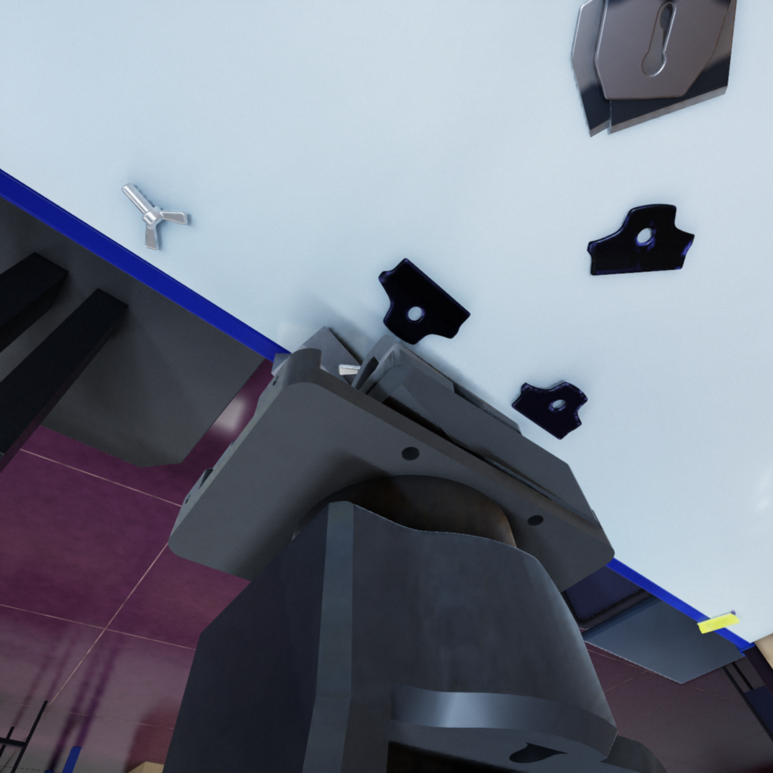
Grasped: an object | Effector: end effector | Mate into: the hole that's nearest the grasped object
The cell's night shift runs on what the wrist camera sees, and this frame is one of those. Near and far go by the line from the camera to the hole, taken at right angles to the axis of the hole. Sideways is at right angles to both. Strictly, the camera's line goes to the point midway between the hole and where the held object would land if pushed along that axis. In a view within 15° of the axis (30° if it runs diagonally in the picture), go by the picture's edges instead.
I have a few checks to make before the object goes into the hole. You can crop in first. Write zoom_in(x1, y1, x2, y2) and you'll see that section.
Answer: zoom_in(280, 340, 380, 440)
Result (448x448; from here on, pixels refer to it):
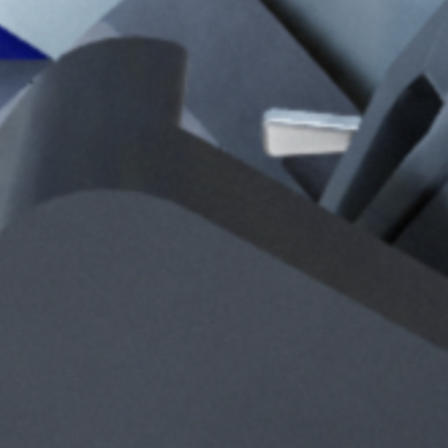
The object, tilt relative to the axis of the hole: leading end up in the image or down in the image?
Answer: down
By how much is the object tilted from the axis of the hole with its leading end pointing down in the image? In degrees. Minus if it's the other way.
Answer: 6.8
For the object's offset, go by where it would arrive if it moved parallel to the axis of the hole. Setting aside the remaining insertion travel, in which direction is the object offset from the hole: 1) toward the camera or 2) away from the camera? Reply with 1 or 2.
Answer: 1
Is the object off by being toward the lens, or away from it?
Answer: Toward the lens, 4.9 mm.
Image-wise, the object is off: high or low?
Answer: High
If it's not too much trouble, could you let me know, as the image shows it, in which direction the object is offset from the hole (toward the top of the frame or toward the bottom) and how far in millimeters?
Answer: Toward the top of the frame, 4.2 mm
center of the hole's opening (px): (376, 228)
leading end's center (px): (343, 200)
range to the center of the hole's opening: 21.8 cm
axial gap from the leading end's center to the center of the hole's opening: 0.28 cm
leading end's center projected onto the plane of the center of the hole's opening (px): (326, 212)
